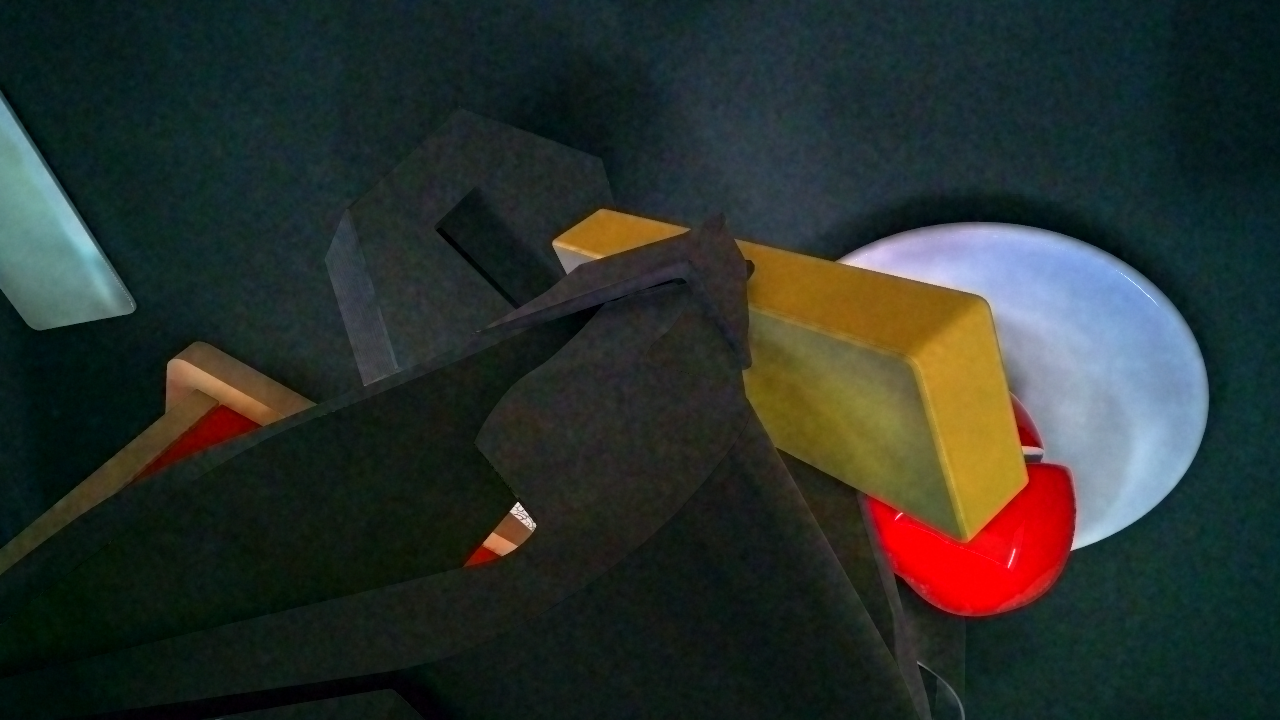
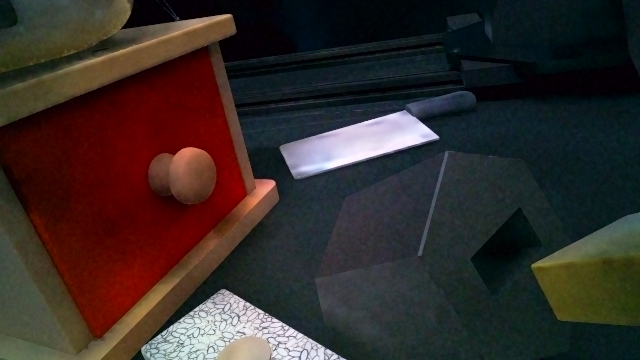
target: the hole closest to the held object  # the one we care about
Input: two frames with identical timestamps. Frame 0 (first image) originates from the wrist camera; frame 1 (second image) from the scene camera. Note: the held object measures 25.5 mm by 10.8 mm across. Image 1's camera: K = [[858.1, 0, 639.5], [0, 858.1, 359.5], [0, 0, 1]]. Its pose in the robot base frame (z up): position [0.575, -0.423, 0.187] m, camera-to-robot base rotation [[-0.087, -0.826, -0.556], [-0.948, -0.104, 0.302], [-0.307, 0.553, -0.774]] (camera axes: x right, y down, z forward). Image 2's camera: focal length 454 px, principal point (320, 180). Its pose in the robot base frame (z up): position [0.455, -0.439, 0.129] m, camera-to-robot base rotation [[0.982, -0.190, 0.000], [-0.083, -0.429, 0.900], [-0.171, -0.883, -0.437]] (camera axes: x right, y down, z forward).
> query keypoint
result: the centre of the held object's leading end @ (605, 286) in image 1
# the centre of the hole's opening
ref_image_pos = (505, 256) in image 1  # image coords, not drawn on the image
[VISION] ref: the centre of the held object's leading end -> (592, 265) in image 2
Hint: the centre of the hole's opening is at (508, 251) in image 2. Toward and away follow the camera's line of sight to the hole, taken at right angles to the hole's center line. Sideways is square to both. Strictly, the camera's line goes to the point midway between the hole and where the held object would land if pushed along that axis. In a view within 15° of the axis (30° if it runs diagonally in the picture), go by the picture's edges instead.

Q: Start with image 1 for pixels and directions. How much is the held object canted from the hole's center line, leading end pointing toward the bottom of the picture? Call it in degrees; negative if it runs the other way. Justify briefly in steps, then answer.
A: Leading end at (605, 286)
50 mm back along its center line: (800, 361)
If it were straight, that would be at (763, 217)
The difference has a component of 145.9 px toward the bottom of the picture
At about 8.09 px/mm, that's 145.9 / 8.09 = 18.0 mm
Its back end leans asin(18.0 / 50) = 21° that way, so its leading end points toward the top of the picture
Answer: -21
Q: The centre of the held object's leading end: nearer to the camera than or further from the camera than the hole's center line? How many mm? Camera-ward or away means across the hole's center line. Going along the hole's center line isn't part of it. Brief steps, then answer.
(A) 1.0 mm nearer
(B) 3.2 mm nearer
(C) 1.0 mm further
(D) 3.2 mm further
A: Image 1: leading end at (605, 286), hole at (505, 256)
Image 2: leading end at (592, 265), hole at (508, 251)
Let g be the gap along the axis, d the offset away from image 1's camera, and s the offset downward in image 1
s ≈ 13.7 mm
In image 1 it looks 10.7 mm out along the axis: 0.34 g + 0.94 d - 0.11 s = 10.7
In image 2 it looks 13.9 mm out along the axis: 0.8 g + 0.09 d - 0.59 s = 13.9
Solving: g = 27.1 mm, d = 3.2 mm
Answer: D
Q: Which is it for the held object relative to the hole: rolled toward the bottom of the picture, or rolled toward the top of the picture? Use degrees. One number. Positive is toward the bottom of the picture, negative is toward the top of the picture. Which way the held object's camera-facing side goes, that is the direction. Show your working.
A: Across its leading end, its midline runs from (580, 303) to (629, 269)
Matched to the hole, that would run from (583, 308) to (626, 265)
So it's rolled about 11° toward the top of the picture
Answer: -11
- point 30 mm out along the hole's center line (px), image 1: (555, 220)
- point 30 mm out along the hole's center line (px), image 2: (631, 228)
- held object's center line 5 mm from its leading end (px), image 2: (612, 263)
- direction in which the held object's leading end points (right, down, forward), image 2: [-0.15, 0.25, 0.96]
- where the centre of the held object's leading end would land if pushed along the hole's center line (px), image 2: (480, 280)
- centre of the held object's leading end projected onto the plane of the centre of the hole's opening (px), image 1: (554, 309)
